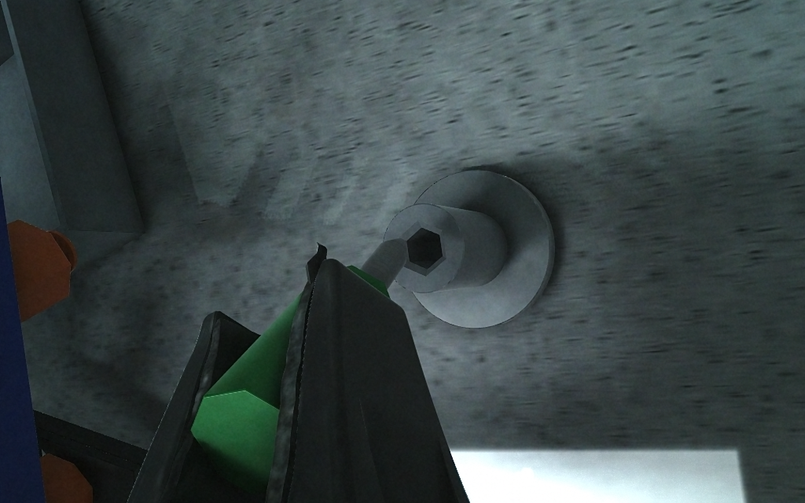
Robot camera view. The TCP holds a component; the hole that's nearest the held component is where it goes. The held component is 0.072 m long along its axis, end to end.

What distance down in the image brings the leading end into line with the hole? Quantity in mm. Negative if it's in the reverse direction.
1

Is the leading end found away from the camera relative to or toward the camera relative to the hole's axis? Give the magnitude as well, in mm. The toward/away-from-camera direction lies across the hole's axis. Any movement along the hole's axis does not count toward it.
0 mm

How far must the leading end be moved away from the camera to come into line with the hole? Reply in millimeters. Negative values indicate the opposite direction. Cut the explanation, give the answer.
0

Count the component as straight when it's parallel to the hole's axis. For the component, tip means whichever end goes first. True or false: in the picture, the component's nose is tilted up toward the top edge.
True

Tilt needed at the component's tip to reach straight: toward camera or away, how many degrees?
Toward, 10.1°

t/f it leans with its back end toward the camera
true
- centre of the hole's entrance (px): (422, 248)
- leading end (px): (400, 243)
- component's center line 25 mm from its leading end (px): (364, 291)
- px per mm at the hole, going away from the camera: 3.7
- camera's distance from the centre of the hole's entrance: 16.2 cm
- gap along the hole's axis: 12 mm
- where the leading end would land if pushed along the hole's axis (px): (422, 244)
